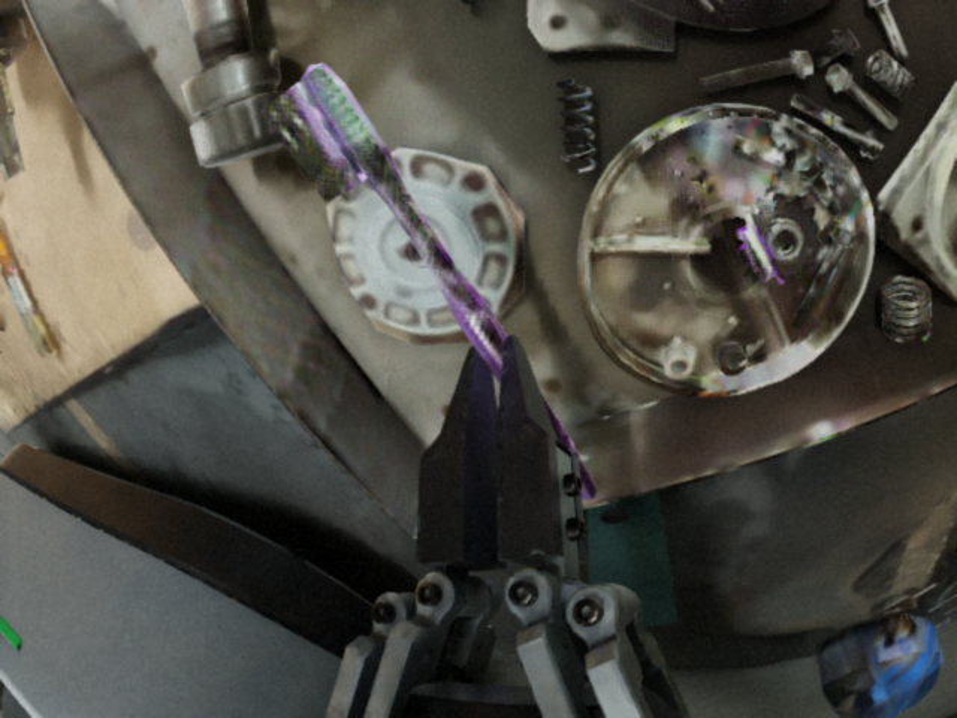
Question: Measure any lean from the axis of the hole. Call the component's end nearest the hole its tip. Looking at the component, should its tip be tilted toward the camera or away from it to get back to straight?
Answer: toward
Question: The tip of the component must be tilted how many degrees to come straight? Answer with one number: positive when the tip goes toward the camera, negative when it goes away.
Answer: +7°
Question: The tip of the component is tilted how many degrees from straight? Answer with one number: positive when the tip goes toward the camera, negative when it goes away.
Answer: -7°
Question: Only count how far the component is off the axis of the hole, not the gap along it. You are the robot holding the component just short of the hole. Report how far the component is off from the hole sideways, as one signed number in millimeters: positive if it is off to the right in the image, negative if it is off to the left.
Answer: -6 mm
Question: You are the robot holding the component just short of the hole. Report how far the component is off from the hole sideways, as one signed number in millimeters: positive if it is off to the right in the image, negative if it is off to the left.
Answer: -6 mm
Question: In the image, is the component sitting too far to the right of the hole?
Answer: No
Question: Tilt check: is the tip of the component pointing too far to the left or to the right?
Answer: right
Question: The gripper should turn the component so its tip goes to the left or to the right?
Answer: So the tip goes to the left.
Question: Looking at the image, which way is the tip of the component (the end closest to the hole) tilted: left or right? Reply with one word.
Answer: right
